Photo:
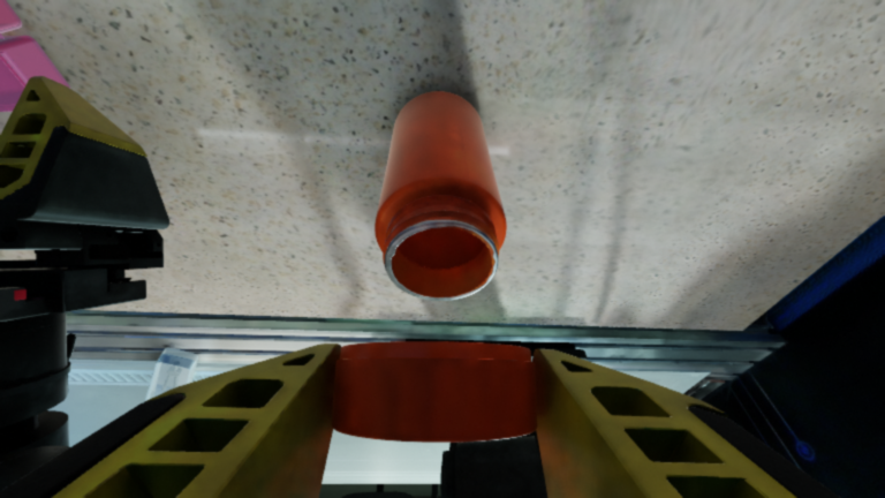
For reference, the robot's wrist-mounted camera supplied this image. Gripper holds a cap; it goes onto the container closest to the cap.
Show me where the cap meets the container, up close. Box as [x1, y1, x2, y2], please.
[290, 158, 630, 498]
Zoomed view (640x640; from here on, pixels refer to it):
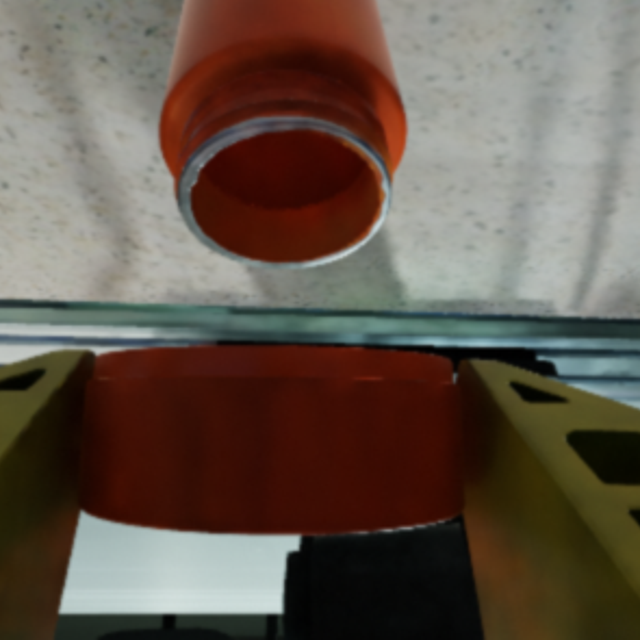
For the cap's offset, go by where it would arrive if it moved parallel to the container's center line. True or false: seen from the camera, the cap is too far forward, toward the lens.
True
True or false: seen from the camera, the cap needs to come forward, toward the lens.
False
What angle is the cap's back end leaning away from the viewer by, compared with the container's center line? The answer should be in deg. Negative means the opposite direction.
26
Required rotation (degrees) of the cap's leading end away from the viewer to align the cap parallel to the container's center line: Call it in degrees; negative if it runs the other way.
26
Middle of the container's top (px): [284, 204]
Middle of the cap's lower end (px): [274, 361]
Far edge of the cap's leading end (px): [277, 371]
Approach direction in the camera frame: [-0.02, -0.69, 0.72]
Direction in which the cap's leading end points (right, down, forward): [0.01, -0.94, 0.35]
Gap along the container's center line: 36.4 mm
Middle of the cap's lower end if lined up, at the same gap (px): [289, 380]
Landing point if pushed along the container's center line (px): [273, 183]
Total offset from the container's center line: 6.0 mm
